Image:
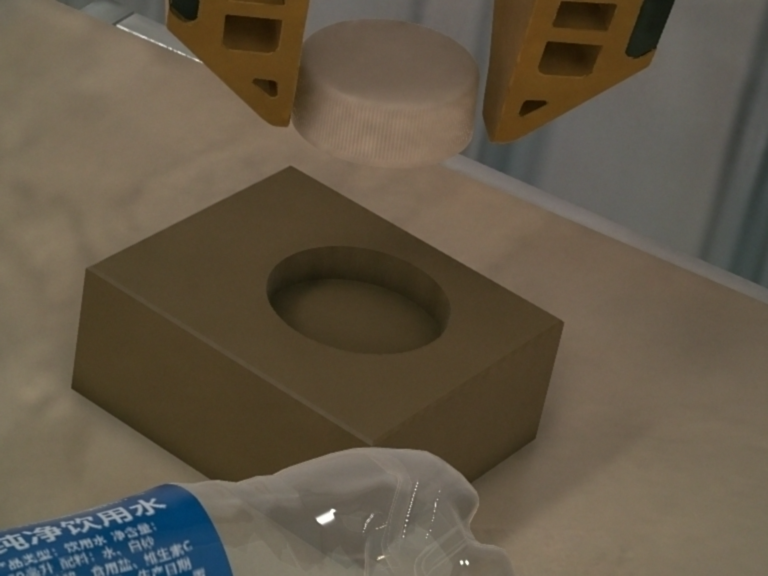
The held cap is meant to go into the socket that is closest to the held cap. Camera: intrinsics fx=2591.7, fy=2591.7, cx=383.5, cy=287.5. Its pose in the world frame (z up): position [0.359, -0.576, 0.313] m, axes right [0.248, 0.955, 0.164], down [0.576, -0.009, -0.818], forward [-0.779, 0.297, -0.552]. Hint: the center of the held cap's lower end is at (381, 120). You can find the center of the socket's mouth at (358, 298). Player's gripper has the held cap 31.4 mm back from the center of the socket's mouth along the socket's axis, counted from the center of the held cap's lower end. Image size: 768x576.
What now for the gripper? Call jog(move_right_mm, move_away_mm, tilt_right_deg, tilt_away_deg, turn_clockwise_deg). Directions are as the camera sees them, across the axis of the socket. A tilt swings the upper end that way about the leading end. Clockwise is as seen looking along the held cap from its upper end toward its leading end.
jog(2.2, -15.8, 3, 0, 0)

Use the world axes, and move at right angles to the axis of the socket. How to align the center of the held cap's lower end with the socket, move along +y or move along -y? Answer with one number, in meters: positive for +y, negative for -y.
-0.0034

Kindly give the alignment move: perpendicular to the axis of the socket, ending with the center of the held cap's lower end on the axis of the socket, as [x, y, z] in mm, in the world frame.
[15.6, -3.4, 0.0]

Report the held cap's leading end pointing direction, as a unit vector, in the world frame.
[0.02, 0.06, -1.00]

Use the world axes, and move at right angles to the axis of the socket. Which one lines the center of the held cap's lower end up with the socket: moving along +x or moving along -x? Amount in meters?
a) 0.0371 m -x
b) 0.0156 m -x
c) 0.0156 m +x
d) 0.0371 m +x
c

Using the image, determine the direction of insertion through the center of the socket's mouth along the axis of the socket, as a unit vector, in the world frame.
[0.00, 0.00, -1.00]
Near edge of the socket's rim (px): (348, 351)
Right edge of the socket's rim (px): (450, 316)
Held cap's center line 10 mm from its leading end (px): (387, 76)
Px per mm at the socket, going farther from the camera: 2.8
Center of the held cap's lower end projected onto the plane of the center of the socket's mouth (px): (356, 253)
